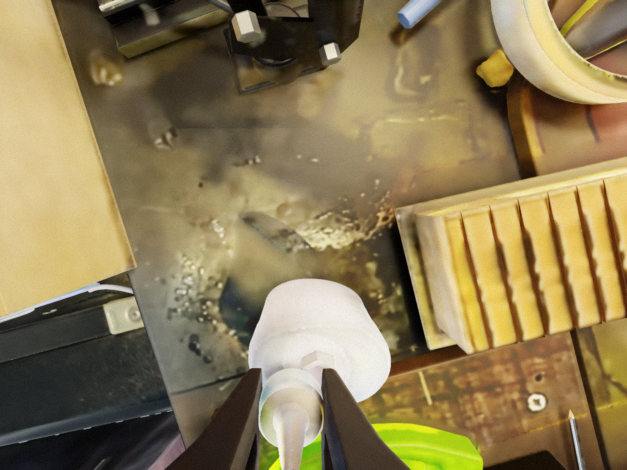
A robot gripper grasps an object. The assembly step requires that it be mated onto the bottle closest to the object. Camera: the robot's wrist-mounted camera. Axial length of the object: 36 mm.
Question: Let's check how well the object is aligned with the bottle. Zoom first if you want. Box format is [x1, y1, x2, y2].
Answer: [200, 310, 360, 470]
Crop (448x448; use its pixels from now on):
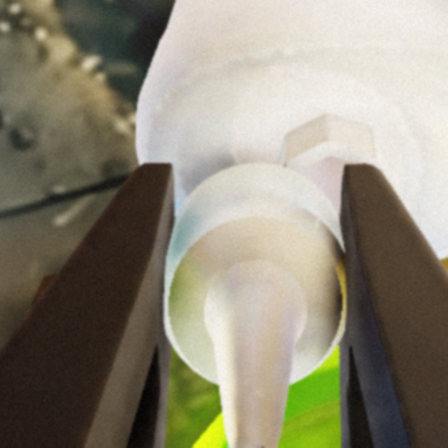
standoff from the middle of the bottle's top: 5.7 mm
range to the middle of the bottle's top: 12.2 cm
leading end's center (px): (256, 251)
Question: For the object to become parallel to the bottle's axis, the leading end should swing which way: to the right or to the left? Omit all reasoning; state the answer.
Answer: right
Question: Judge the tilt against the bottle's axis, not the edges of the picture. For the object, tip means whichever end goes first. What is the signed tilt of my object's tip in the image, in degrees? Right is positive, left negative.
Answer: -1.9°
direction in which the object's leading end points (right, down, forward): [-0.04, 0.02, 1.00]
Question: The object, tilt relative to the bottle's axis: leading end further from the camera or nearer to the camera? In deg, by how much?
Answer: 5.3 degrees further
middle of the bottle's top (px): (333, 203)
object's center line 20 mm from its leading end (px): (254, 350)
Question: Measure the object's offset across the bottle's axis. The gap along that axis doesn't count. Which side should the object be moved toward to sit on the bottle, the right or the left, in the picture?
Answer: right
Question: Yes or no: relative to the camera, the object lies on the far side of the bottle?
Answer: Yes
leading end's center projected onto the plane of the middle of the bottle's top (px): (259, 224)
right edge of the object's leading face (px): (345, 252)
